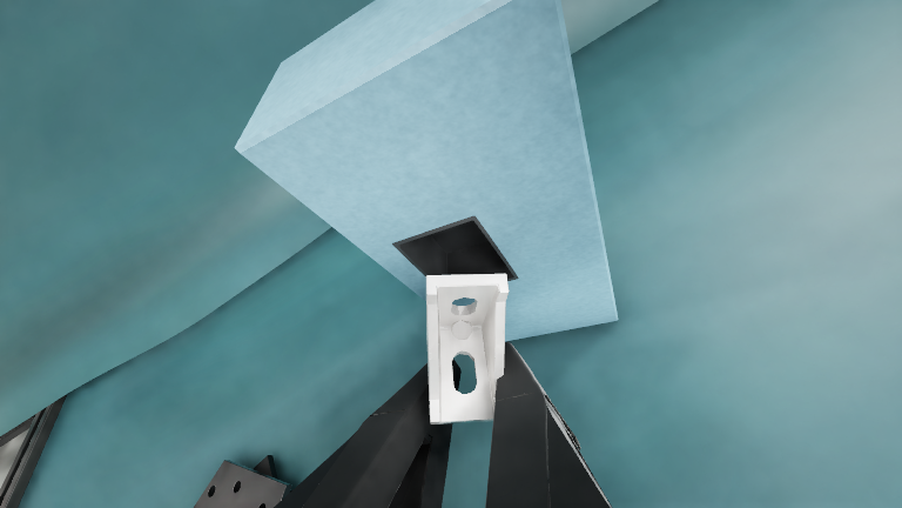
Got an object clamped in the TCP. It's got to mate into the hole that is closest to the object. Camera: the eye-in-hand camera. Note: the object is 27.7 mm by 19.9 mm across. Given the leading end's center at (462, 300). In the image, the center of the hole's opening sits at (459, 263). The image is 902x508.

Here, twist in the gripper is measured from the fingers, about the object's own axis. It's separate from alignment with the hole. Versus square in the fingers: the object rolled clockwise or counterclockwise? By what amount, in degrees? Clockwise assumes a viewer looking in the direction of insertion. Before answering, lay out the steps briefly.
Across its leading end, its midline runs from (425, 301) to (499, 298)
Square in the fingers, that would run from (430, 308) to (497, 290)
So it's rolled about 29° clockwise
Answer: 29 deg clockwise
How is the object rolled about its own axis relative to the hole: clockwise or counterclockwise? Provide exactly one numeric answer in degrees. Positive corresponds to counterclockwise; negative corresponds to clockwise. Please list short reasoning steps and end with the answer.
Across its leading end, its midline runs from (425, 301) to (499, 298)
Matched to the hole, that would run from (429, 308) to (497, 290)
So it's rolled about 28° clockwise
Answer: -28
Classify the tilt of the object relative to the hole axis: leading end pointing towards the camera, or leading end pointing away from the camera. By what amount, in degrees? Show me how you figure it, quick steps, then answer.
If it were straight, the object would be seen about 63° from end-on
It's seen about 65° from end-on
Its rear end leans 65 - 63 = 2° away from the camera, so its leading end points towards the camera
Answer: 2 deg towards
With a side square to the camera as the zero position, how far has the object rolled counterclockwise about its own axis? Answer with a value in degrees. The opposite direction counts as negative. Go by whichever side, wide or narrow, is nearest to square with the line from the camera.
-6
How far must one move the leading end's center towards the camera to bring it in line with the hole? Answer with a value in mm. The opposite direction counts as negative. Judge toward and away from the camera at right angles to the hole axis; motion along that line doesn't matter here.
-0.5
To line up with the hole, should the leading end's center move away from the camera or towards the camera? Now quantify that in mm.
0.5 mm away
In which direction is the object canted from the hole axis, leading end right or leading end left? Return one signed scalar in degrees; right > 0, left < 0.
-2
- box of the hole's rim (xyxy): [395, 219, 514, 294]
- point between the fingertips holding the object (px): (475, 360)
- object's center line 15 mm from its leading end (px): (467, 356)
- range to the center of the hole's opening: 9.5 cm
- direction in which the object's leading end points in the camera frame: [-0.05, -0.84, 0.55]
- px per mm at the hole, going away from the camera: 1.9
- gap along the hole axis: 12.1 mm
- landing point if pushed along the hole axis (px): (460, 262)
